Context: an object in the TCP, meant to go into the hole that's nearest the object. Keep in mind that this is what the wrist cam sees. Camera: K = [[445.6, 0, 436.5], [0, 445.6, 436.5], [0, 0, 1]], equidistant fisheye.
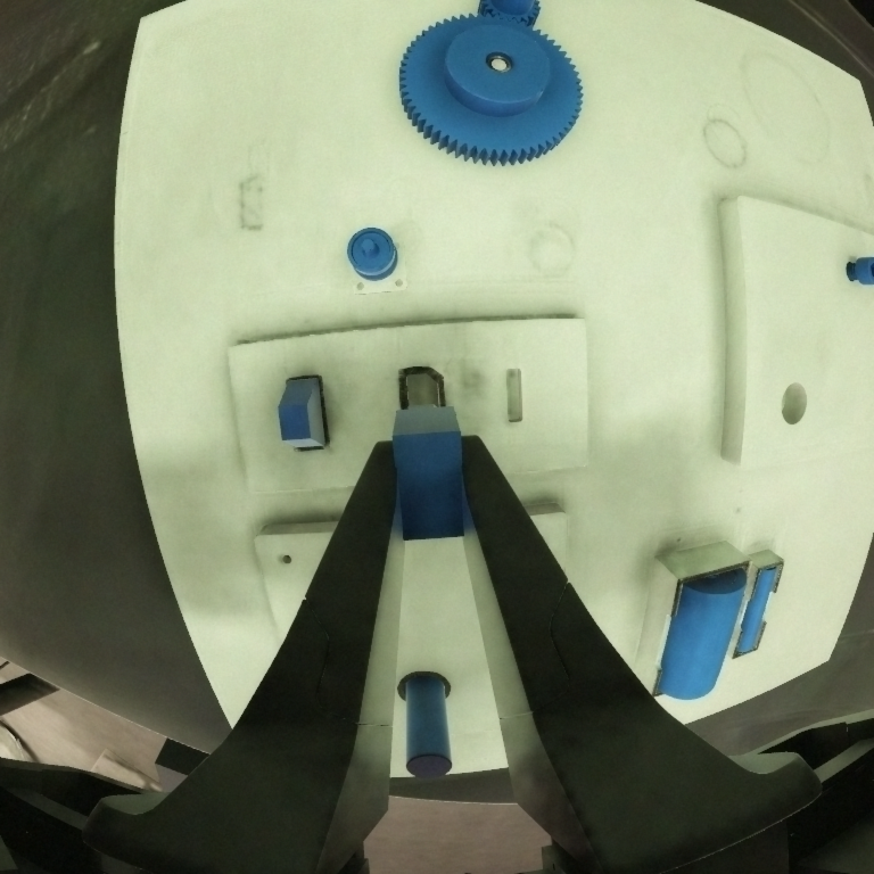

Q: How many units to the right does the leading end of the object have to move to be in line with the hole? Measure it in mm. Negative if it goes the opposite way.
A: 0.0

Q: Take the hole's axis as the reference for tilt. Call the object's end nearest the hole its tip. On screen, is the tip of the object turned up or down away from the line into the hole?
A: up

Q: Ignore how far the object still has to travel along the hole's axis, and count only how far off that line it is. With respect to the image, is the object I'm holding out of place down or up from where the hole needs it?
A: down

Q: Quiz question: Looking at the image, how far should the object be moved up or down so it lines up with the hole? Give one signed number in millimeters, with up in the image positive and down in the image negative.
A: +2.9 mm
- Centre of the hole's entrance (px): (424, 403)
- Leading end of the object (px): (427, 438)
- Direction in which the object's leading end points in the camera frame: [-0.04, -0.33, 0.94]

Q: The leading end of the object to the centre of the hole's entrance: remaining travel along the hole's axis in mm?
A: Can't tell exactly when looking along the axis: about 25 to 40 mm. A look from the side would help.
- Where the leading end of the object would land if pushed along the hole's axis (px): (423, 412)
